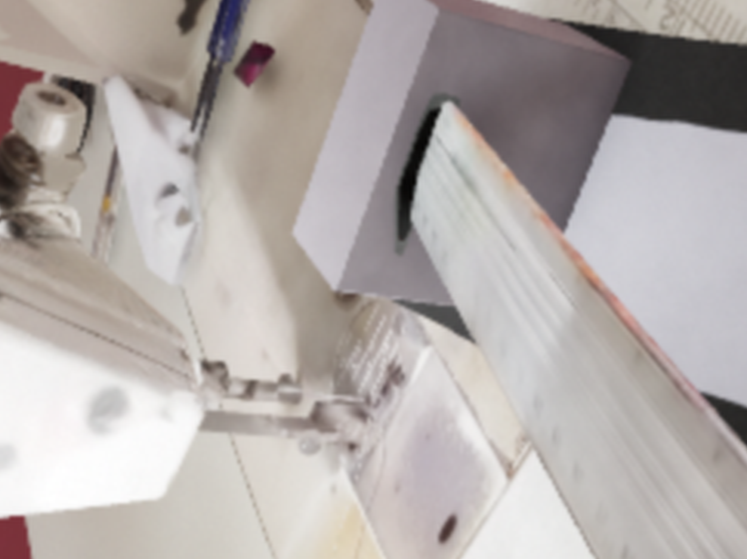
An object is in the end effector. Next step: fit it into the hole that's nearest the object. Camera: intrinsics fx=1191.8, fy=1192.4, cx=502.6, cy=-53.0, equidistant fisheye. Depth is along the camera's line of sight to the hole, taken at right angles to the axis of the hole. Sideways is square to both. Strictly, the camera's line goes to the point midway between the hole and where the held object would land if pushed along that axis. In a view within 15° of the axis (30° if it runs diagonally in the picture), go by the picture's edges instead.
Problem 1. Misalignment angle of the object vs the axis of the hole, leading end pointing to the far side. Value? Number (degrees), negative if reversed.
14.1

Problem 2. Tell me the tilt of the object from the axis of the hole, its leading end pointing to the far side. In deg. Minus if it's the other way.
14.1
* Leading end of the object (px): (428, 159)
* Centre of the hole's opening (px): (416, 175)
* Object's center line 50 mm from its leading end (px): (479, 239)
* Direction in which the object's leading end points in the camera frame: [-0.25, -0.14, 0.96]
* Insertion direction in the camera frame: [-0.47, -0.24, 0.85]
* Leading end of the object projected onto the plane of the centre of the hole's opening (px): (419, 151)
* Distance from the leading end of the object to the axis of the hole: 6 mm
